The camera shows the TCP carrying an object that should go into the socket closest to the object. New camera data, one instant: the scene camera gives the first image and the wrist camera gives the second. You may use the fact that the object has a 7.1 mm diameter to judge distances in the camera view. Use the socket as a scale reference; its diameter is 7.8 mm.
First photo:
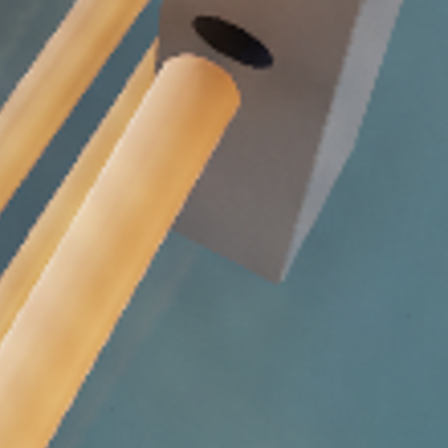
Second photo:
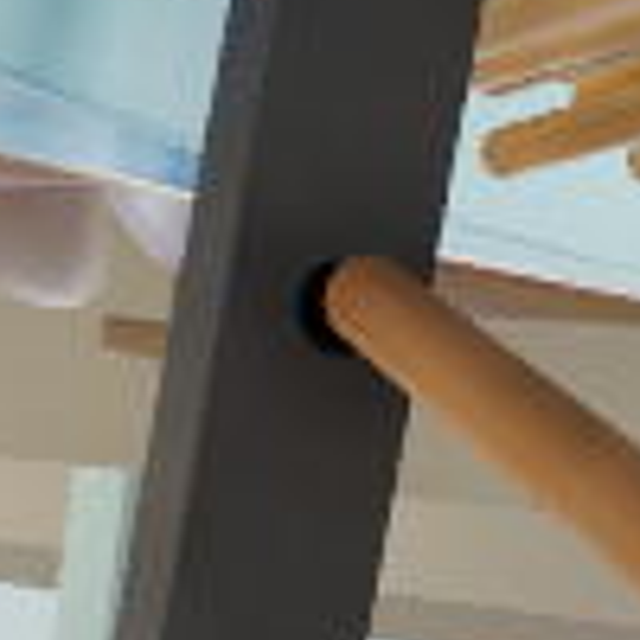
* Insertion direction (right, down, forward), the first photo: [0.48, -0.80, 0.37]

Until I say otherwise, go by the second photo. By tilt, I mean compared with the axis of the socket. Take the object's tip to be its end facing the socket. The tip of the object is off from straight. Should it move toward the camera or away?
toward

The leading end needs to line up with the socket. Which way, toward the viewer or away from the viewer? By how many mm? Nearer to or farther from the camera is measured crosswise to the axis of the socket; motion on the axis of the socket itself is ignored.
Toward, 0.8 mm
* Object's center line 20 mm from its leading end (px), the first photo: (100, 261)
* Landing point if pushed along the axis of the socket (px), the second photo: (353, 301)
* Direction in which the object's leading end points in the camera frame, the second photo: [-0.31, -0.30, 0.90]
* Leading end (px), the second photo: (367, 298)
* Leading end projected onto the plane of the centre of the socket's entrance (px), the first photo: (225, 41)
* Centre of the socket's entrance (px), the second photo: (344, 307)
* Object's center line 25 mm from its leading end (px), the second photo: (441, 358)
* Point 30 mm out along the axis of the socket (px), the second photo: (460, 287)
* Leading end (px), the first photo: (203, 80)
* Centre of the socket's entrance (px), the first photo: (232, 42)

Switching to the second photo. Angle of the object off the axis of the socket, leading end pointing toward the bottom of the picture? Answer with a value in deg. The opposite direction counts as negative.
-12

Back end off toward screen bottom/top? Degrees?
Toward screen bottom, 12°
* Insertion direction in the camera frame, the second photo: [-0.38, -0.08, 0.92]

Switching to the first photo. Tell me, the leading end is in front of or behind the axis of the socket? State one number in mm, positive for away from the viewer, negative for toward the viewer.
0.7
